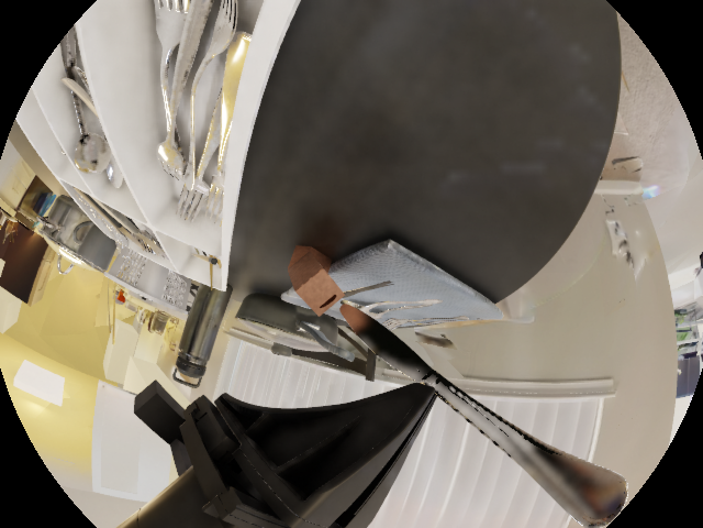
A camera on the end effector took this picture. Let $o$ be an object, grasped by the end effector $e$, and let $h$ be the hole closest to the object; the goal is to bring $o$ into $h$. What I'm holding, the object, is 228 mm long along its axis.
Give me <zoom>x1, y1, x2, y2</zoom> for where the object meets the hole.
<zoom>280, 260, 390, 370</zoom>
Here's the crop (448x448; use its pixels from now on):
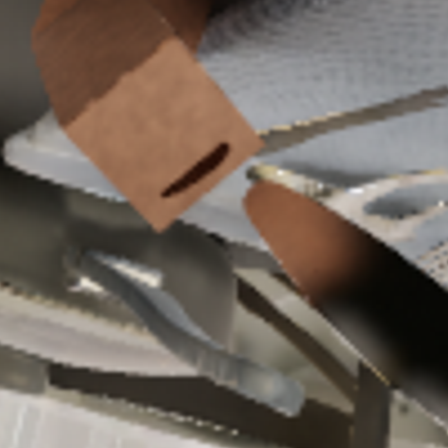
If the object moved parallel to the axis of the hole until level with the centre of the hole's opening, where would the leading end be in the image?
[239, 172]
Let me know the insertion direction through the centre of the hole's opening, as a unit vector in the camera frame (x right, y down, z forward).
[-0.34, -0.28, 0.90]
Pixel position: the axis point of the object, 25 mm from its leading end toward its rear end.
[302, 232]
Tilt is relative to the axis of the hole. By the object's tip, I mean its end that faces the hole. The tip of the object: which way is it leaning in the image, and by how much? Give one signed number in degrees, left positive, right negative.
6°
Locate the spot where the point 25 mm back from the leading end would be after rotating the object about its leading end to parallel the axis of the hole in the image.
[290, 243]
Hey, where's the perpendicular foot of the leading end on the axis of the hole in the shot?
[206, 188]
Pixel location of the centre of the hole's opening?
[197, 173]
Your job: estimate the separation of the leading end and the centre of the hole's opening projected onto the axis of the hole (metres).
0.0079
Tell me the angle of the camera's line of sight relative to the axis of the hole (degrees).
29
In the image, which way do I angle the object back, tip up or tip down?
Tip up
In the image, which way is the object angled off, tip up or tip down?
Tip down
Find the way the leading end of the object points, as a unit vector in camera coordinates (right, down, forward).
[-0.43, -0.20, 0.88]
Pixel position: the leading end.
[250, 188]
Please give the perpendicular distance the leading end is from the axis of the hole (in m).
0.0096
